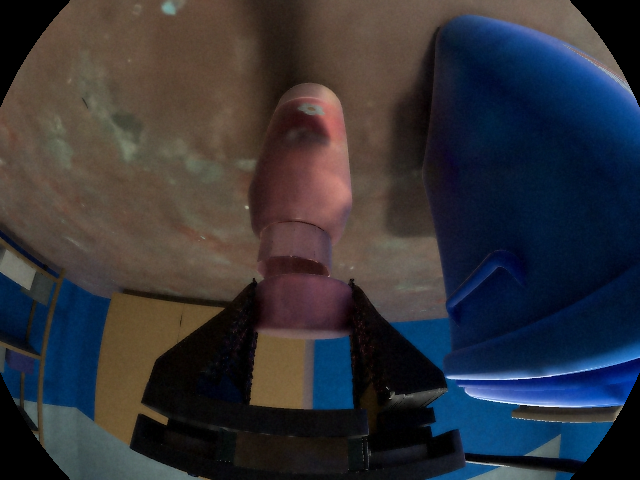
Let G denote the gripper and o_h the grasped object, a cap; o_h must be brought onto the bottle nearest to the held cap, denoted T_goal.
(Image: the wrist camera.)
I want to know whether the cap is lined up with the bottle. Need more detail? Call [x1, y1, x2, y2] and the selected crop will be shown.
[220, 180, 410, 370]
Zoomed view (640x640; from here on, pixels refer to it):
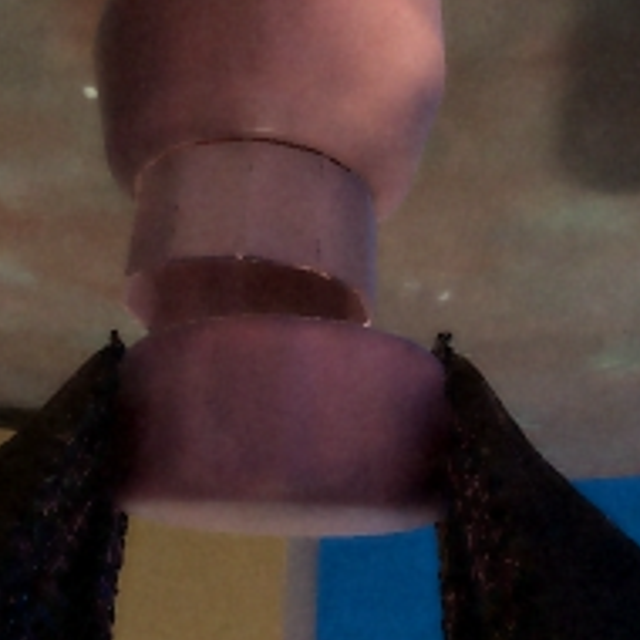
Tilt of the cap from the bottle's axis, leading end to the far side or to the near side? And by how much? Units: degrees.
2° to the near side
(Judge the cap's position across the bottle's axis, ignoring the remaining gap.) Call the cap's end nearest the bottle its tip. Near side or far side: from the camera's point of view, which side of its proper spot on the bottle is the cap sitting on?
Near side
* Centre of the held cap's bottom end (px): [284, 367]
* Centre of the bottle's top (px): [246, 313]
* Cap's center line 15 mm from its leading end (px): [280, 456]
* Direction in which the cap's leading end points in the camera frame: [0.01, -0.87, 0.49]
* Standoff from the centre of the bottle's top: 13.8 mm
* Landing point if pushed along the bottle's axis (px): [288, 292]
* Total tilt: 2°
